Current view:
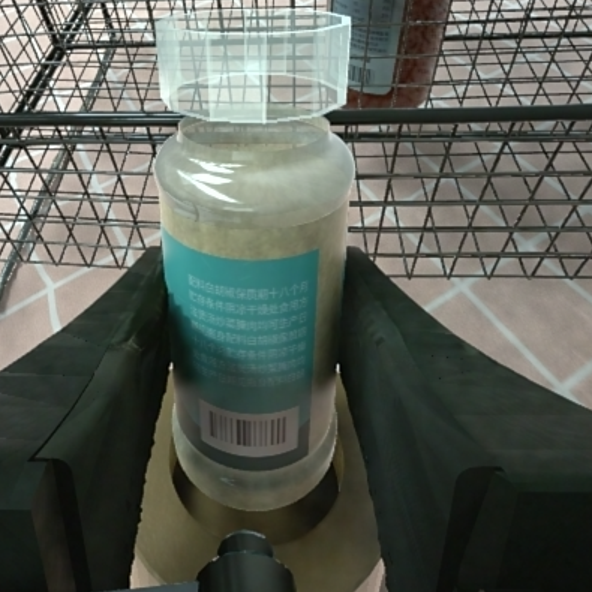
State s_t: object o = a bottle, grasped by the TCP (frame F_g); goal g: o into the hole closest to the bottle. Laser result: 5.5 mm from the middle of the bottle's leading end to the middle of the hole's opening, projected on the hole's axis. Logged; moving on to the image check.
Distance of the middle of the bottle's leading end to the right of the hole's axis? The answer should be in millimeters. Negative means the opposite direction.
-0.5
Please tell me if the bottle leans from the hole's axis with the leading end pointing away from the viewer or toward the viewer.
Toward
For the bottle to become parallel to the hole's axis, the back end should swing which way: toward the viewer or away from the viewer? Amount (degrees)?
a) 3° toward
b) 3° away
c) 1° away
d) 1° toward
a
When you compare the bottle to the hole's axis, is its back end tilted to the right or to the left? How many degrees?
Left, 1°
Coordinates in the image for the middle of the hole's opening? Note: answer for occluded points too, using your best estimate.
[255, 447]
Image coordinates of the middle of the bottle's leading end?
[254, 434]
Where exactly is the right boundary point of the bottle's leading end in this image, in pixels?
[331, 437]
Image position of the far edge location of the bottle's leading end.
[256, 373]
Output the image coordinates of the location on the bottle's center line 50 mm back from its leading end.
[253, 258]
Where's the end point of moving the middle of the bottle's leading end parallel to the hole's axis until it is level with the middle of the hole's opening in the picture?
[253, 449]
